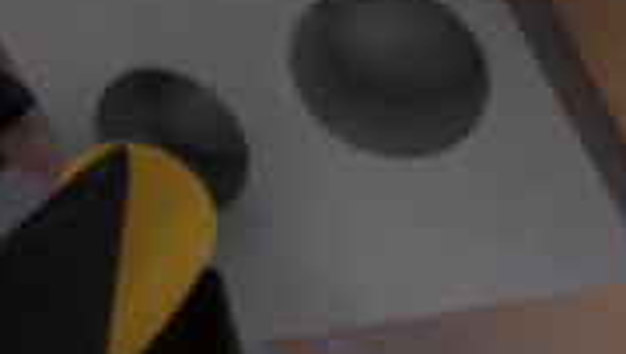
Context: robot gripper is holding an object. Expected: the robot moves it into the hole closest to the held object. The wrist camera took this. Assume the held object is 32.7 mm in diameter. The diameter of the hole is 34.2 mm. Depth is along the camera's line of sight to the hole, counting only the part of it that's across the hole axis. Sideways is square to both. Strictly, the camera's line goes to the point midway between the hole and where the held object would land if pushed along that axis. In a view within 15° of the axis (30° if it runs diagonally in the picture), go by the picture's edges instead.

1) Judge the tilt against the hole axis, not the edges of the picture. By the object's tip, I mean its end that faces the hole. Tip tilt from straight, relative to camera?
6° away from the camera.
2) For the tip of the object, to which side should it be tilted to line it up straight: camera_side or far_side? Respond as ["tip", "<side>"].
["tip", "camera_side"]
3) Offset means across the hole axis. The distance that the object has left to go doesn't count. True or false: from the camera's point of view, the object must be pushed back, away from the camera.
False
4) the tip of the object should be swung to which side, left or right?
right
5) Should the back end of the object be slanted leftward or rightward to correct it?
It should be slanted leftward.
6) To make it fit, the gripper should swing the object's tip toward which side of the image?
Right
